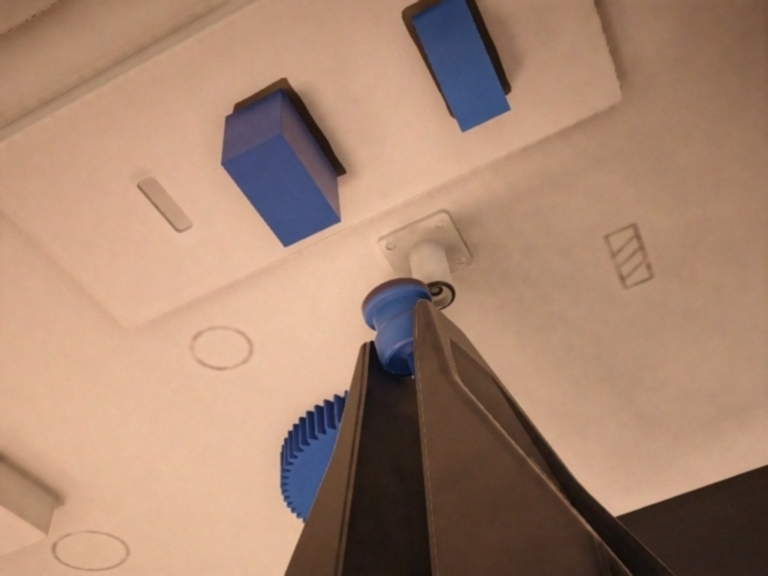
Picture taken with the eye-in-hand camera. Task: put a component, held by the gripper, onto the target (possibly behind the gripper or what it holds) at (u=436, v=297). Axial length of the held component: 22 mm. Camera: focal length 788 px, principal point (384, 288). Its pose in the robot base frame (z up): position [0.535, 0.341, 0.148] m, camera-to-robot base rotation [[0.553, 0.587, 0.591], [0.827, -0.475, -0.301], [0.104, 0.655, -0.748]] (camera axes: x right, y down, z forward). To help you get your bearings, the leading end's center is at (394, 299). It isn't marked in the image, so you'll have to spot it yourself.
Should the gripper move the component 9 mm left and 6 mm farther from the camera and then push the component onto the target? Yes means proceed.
No. That move goes the wrong way. Tilt the component's tail end 8 degrees left and 11 degrees closer to the camera, pivoting on its leading end. Move the component 9 mm right and 6 mm farther from the camera. Then push it straight on.

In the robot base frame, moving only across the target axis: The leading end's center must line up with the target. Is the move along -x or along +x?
+x

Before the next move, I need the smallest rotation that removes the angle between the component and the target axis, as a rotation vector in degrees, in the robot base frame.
[3, -13, 0]
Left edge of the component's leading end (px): (361, 310)
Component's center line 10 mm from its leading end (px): (408, 337)
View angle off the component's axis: 54 degrees
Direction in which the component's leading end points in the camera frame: [-0.27, -0.75, 0.60]
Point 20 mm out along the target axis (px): (452, 365)
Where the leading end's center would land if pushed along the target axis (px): (392, 285)
